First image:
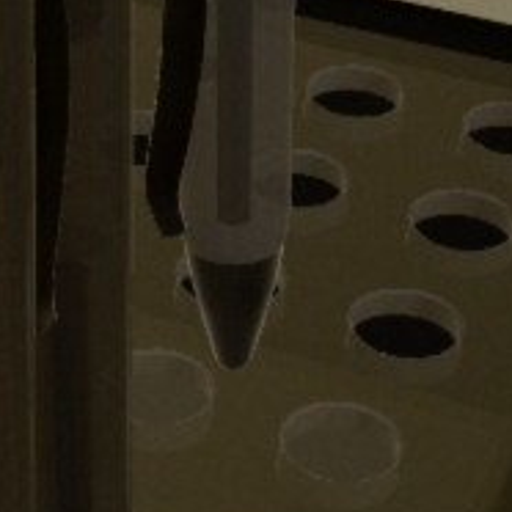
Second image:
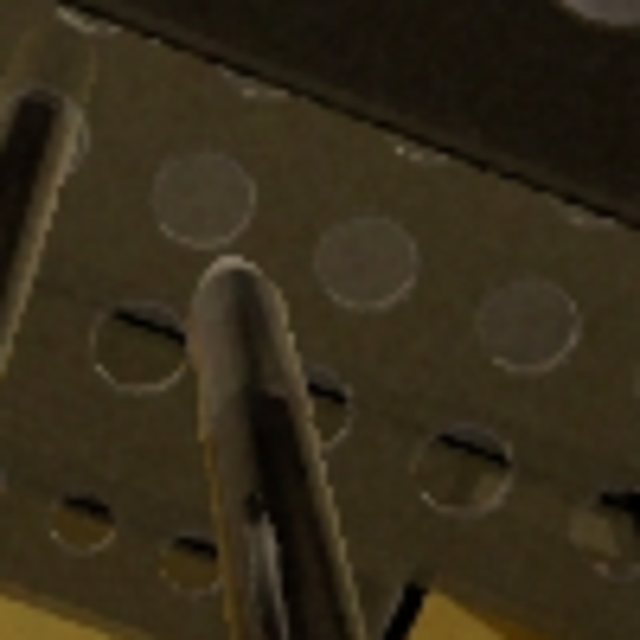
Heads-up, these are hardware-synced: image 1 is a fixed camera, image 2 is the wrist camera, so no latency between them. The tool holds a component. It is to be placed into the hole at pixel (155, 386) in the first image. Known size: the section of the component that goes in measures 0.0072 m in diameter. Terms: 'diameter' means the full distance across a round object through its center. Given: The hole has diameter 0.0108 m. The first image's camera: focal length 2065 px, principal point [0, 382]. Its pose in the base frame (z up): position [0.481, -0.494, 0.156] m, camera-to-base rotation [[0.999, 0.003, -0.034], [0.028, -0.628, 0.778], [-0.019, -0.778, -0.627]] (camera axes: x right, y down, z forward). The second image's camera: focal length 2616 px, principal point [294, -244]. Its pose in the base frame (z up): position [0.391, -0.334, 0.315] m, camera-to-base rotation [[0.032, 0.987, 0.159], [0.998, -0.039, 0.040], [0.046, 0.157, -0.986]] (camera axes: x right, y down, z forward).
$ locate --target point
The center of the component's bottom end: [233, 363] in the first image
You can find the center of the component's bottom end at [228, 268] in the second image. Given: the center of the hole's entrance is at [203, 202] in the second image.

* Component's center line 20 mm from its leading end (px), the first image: [234, 191]
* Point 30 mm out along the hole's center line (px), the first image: [165, 126]
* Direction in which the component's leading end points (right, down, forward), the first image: [0.06, 0.80, 0.60]
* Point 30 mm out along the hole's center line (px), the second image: [206, 297]
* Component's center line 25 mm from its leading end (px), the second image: [242, 341]
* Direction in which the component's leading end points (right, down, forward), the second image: [-0.08, -0.11, 0.99]
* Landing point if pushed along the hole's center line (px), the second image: [228, 266]
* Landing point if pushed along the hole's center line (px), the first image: [232, 370]
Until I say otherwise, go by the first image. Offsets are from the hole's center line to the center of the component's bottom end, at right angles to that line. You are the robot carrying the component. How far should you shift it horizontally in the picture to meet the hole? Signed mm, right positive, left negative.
-7.5 mm
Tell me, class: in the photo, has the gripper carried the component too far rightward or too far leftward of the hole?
It has carried it too far rightward.
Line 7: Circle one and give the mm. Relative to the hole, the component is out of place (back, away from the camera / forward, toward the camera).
Back, away from the camera, 3.2 mm
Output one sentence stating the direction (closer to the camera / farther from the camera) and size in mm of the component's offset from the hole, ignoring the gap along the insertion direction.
The component is 3.2 mm farther from the camera.
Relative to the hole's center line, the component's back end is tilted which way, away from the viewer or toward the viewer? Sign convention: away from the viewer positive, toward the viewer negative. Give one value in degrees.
2
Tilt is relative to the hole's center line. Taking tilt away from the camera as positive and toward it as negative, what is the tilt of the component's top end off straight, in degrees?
+2°
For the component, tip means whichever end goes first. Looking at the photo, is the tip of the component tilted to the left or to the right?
To the right.
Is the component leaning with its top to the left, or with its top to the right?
Top to the left
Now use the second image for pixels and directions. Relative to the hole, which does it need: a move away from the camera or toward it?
toward
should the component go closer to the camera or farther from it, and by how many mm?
closer to the camera, 7.8 mm
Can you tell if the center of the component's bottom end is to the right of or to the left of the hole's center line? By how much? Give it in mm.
Right, 2.5 mm
